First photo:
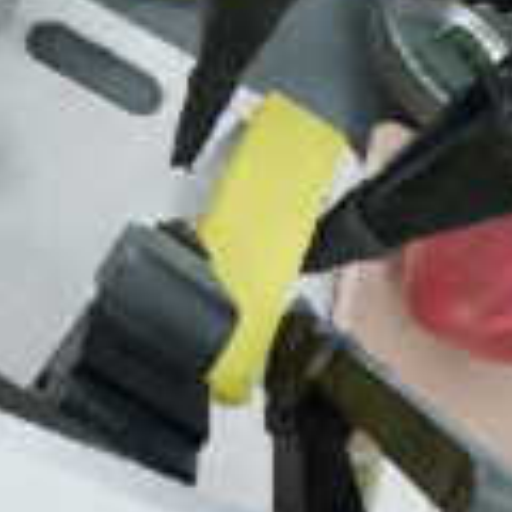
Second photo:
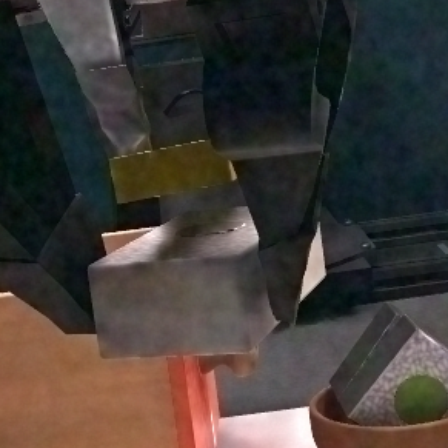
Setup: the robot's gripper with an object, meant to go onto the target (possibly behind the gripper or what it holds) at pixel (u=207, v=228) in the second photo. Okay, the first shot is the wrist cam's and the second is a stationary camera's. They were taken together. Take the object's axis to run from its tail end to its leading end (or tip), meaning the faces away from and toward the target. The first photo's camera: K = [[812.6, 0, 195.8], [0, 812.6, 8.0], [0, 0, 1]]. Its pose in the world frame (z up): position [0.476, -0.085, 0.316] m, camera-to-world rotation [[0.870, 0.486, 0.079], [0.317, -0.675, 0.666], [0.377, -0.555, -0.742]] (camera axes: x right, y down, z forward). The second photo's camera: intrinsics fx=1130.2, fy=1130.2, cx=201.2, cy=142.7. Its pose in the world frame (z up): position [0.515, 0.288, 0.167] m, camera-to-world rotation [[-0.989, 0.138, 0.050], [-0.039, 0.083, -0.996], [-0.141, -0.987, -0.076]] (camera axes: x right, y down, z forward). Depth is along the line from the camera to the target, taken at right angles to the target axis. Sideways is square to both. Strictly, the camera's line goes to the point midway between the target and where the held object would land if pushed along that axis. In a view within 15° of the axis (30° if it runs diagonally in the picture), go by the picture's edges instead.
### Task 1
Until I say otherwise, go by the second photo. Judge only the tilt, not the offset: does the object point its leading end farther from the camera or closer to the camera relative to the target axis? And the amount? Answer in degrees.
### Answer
closer, 5°
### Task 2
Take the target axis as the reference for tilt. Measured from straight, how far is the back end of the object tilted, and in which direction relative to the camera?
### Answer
5°, away from the camera
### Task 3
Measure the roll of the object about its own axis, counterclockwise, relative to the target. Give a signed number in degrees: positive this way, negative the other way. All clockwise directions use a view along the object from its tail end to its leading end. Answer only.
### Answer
13
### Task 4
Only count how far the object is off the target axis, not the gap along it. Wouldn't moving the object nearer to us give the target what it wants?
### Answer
Yes
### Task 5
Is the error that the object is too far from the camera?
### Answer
Yes
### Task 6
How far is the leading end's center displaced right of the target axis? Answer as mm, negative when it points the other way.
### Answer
-1
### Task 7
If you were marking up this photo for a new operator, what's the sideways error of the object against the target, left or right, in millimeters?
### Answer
Left, 1 mm
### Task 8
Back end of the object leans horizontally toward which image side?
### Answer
Left
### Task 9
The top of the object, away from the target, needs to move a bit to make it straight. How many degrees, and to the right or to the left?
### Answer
3° to the right
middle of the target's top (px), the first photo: [226, 240]
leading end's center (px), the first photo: [244, 241]
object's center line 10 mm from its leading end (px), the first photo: [262, 230]
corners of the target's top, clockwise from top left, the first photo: [242, 113], [338, 200], [205, 402], [88, 290]
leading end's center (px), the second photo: [195, 184]
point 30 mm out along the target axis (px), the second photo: [189, 104]
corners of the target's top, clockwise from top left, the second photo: [74, 266], [184, 209], [316, 196], [238, 253]
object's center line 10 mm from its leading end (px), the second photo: [187, 144]
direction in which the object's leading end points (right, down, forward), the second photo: [0.19, 0.98, 0.00]
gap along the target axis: 10 mm
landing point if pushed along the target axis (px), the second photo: [201, 226]
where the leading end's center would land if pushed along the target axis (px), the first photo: [227, 254]
